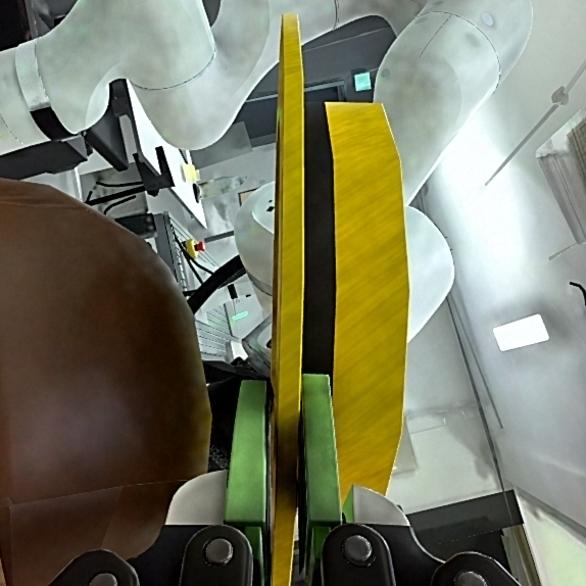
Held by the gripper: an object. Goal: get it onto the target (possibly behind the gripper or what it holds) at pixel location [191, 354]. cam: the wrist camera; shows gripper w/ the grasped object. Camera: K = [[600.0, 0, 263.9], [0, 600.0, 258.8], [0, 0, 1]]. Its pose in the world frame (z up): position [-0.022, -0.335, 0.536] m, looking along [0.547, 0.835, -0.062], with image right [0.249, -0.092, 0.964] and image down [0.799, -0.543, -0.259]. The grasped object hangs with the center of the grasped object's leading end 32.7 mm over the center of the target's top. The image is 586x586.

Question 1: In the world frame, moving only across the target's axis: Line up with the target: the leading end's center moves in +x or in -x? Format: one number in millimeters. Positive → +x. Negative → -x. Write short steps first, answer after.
Move down in the image ≈ 11.2 mm, along [0.78, -0.63, 0.00]
Move away from the camera ≈ -14.7 mm, along [0.63, 0.78, 0.00]
x: 11.2 × 0.78 + -14.7 × 0.63 = -0.5 mm
Final answer: -0.5

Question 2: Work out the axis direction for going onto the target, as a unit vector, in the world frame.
[0.00, 0.00, -1.00]

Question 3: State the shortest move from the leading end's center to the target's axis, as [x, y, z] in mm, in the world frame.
[-0.5, -18.5, 0.0]

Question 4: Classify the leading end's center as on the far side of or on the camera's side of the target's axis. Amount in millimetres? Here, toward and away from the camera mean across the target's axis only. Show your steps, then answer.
Leading end at [274, 301], target at [191, 354]
Gap along the axis ≈ 32.7 mm
Pushed straight on, it lands at [192, 323]
Its miss has a component of 8.4 px away from the camera
Scale that way ≈ 0.57 px/mm
Offset = 8.4 / 0.57 = 14.7 mm
Final answer: far side, 14.7 mm

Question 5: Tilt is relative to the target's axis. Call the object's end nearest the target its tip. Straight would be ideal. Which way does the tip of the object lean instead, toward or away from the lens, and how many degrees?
Toward the lens, 5°

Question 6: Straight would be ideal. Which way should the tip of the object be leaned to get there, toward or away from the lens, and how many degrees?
Away from the lens, 5°

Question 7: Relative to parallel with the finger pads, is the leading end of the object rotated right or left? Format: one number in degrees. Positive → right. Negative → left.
-89

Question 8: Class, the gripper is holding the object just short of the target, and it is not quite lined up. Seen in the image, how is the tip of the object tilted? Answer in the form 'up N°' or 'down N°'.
up 16°

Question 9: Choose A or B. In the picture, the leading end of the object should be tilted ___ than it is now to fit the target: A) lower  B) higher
A

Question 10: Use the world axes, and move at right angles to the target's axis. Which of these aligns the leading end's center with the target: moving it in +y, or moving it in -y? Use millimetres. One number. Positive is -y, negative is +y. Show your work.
Move down in the image ≈ 11.2 mm, along [0.78, -0.63, 0.00]
Move away from the camera ≈ -14.7 mm, along [0.63, 0.78, 0.00]
y: 11.2 × -0.63 + -14.7 × 0.78 = -18.5 mm
Final answer: 18.5

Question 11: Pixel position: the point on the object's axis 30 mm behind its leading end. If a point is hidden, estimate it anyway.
[353, 303]

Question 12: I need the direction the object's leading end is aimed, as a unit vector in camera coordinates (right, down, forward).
[-1.00, -0.02, 0.01]

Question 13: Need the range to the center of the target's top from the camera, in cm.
21.9 cm

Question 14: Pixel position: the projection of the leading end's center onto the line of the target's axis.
[279, 331]

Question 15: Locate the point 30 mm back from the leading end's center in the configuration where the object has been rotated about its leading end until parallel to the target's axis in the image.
[351, 281]

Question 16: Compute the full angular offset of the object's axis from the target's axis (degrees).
17°
